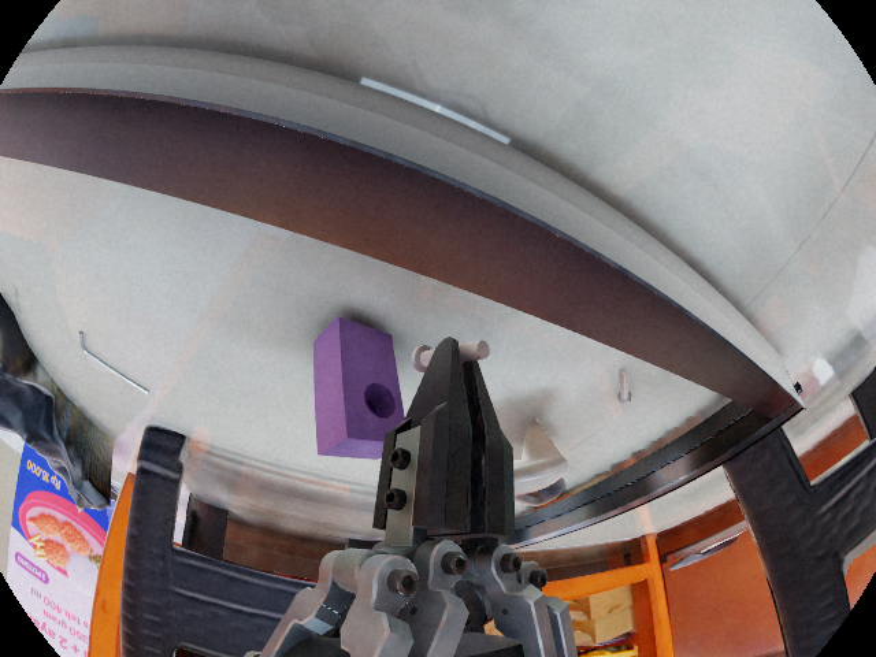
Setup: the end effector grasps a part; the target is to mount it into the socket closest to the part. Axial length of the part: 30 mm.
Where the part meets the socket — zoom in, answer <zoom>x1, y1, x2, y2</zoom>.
<zoom>310, 280, 500, 470</zoom>
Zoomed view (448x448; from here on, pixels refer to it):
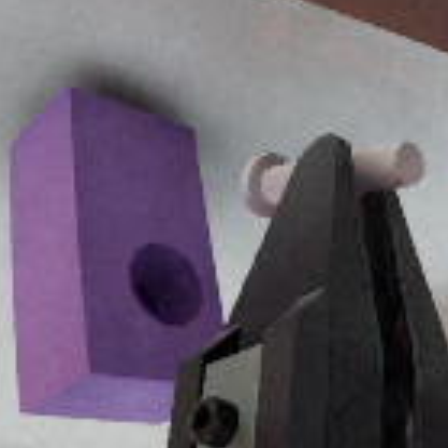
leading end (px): (266, 186)
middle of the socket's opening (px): (167, 284)
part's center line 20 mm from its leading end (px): (355, 172)
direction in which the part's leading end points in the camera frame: [-0.63, 0.16, 0.76]
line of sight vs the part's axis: 37°
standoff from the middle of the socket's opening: 28.4 mm
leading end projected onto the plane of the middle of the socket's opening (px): (158, 262)
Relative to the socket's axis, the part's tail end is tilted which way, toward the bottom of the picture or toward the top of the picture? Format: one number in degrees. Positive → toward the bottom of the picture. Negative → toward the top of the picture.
16
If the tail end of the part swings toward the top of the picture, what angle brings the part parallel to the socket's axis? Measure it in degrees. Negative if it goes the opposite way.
16
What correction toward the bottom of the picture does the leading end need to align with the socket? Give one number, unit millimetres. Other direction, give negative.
4.0
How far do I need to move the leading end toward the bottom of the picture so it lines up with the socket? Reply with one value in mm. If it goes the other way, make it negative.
4.0
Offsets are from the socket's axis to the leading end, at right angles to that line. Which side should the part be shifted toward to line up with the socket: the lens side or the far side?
the lens side
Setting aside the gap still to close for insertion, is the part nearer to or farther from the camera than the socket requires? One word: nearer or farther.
farther
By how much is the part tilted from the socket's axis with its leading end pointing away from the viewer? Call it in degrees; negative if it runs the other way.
20
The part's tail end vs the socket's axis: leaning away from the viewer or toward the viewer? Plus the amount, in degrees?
20° toward
